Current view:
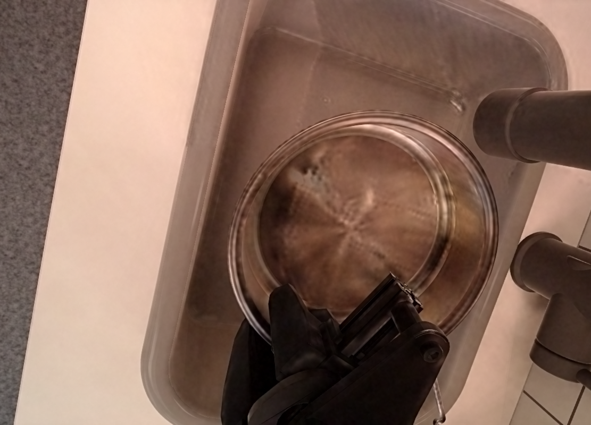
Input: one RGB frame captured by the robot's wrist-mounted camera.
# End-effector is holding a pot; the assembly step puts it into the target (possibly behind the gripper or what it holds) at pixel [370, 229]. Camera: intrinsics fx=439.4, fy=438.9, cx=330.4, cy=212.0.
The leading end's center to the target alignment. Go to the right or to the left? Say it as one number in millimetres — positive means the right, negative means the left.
21
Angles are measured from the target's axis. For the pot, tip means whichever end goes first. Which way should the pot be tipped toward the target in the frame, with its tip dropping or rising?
dropping
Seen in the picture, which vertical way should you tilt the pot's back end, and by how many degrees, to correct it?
Up, 2.8°
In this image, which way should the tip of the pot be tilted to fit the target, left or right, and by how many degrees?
Left, 5.3 degrees
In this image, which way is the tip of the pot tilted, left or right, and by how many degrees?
Right, 5.3 degrees
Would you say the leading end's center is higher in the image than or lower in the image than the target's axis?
higher
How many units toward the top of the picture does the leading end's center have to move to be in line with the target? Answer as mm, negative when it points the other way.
-11
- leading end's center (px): x=350, y=226
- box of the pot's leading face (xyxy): [247, 123, 445, 317]
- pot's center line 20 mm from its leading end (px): x=363, y=243
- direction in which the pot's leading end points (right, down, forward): [-0.20, -0.29, 0.94]
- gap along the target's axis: 29 mm
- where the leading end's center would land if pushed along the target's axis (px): x=330, y=210
